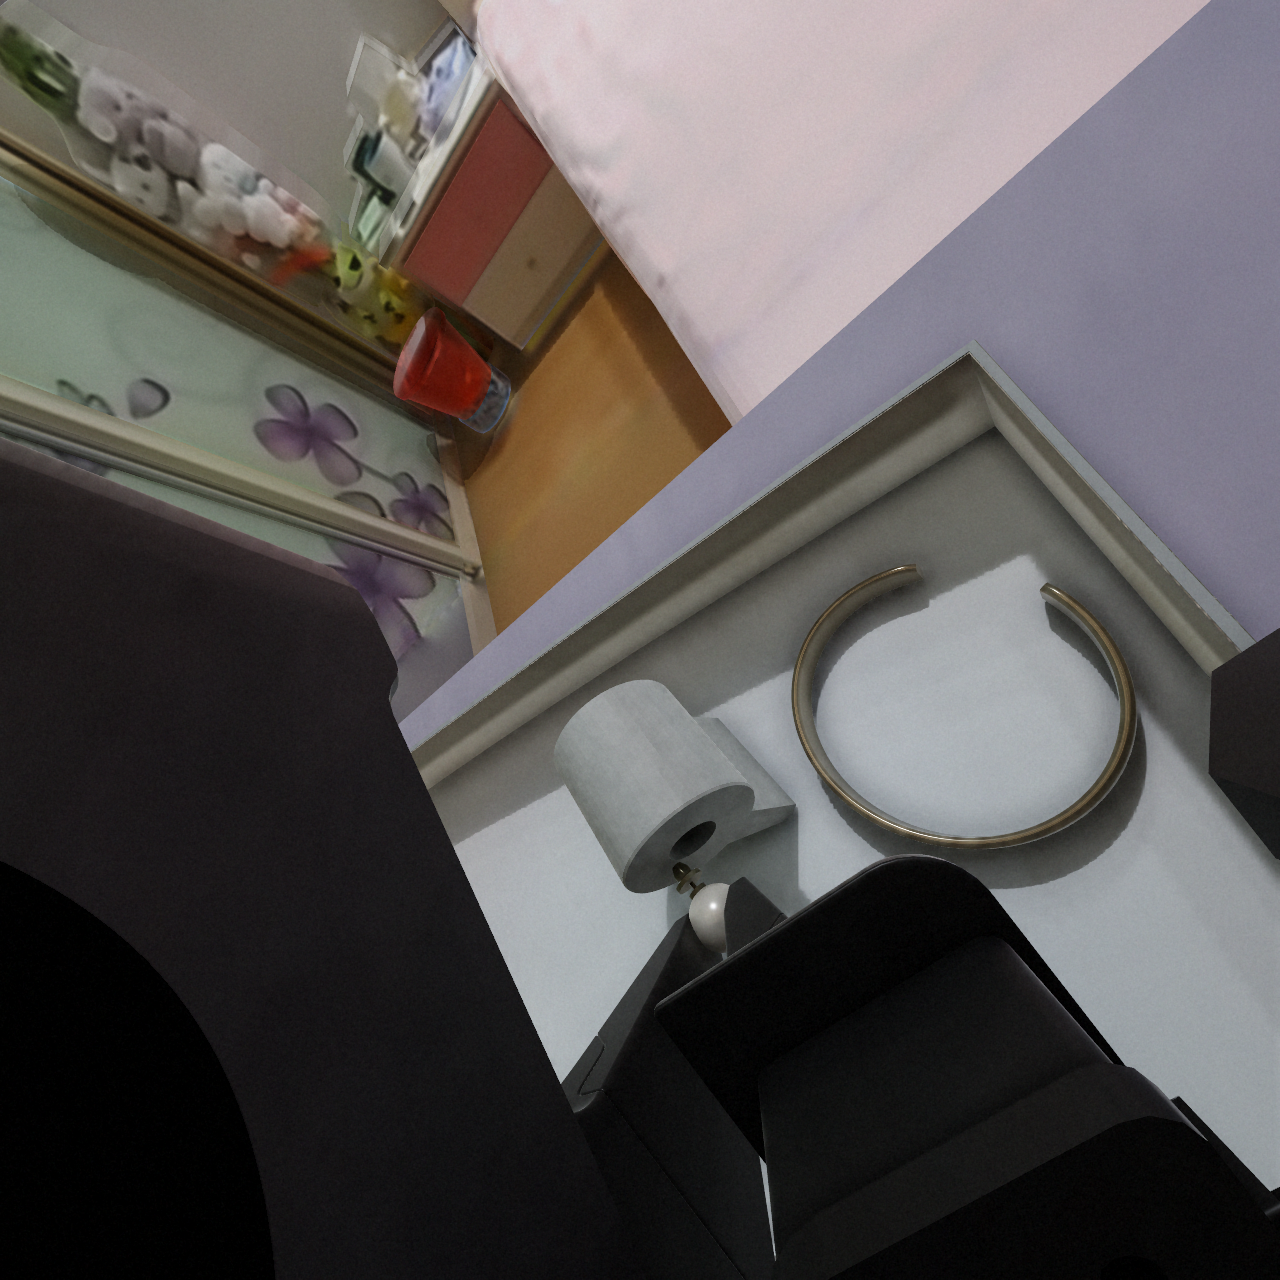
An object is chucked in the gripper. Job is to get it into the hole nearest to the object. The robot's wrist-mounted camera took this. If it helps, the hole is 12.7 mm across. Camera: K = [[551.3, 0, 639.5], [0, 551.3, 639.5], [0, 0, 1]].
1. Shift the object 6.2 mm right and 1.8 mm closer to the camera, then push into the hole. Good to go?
No. Swing the object's back end 7 degrees left and 4 degrees closer to the camera, pivoting on its leading end. Then make that move, and guide it straight in.
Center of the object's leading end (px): [675, 865]
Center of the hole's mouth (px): [693, 840]
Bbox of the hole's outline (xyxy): [669, 821, 716, 860]
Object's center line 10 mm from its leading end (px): [706, 901]
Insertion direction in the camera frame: [-0.52, -0.58, 0.63]
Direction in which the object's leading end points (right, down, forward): [-0.63, -0.55, 0.56]
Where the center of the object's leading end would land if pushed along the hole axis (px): [672, 860]
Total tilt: 8 degrees
